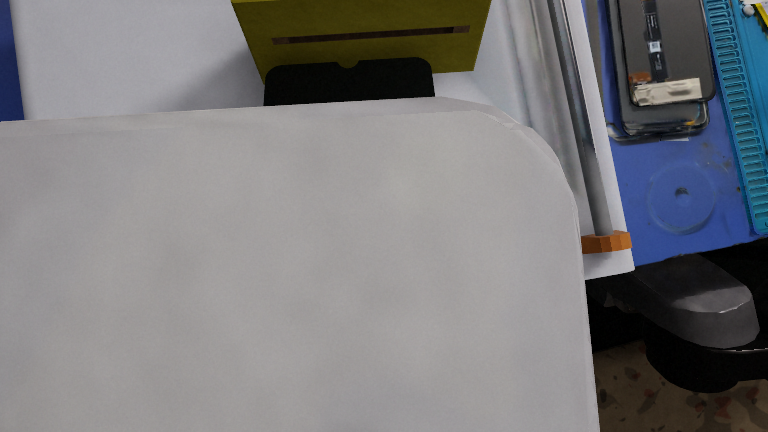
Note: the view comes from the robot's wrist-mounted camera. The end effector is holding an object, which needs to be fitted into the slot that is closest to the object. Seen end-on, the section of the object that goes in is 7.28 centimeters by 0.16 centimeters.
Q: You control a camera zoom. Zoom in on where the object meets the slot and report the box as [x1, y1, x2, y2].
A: [200, 0, 530, 330]
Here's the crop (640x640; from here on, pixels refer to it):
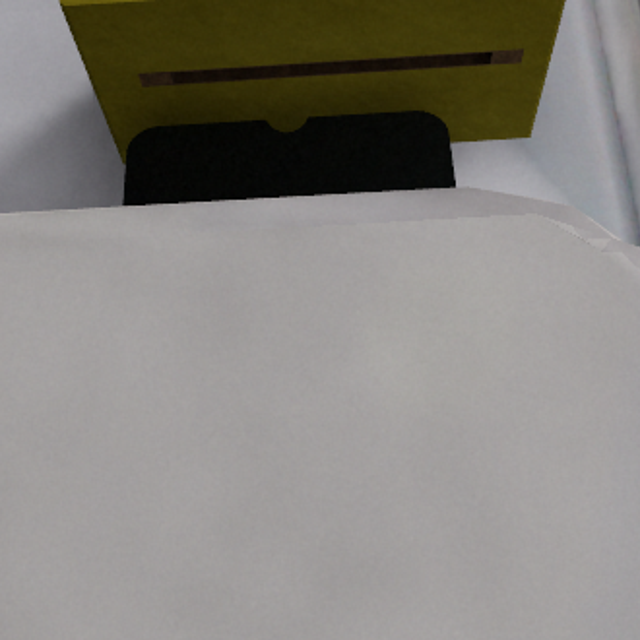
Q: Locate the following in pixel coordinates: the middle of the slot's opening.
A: (332, 68)
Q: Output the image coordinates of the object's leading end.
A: (287, 120)
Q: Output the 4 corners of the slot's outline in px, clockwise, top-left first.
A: (170, 72), (492, 52), (490, 63), (173, 83)
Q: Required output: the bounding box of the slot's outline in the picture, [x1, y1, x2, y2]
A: [170, 52, 492, 83]
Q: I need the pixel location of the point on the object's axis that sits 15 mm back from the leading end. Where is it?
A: (288, 172)
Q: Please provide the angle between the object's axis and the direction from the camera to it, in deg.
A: 46
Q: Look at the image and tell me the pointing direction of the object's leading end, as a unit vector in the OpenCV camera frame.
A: [-0.06, -0.91, 0.41]
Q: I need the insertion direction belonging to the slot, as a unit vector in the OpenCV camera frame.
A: [-0.07, -0.92, 0.39]
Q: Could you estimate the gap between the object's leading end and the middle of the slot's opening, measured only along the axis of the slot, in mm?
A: 12.6
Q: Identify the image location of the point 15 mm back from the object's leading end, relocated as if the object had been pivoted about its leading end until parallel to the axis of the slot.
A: (290, 173)
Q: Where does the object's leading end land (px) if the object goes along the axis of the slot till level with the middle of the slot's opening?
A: (285, 79)
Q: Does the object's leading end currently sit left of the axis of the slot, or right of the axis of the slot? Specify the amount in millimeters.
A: 11.2 mm left
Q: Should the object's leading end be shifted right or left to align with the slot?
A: Right
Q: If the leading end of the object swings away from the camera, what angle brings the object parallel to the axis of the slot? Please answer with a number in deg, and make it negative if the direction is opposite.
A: -1
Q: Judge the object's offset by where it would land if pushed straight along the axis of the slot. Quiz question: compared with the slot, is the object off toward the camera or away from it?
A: Away from it
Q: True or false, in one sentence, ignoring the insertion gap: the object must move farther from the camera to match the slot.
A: False, it must not move farther from the camera.
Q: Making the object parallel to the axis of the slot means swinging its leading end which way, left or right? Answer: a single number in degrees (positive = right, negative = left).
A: -1
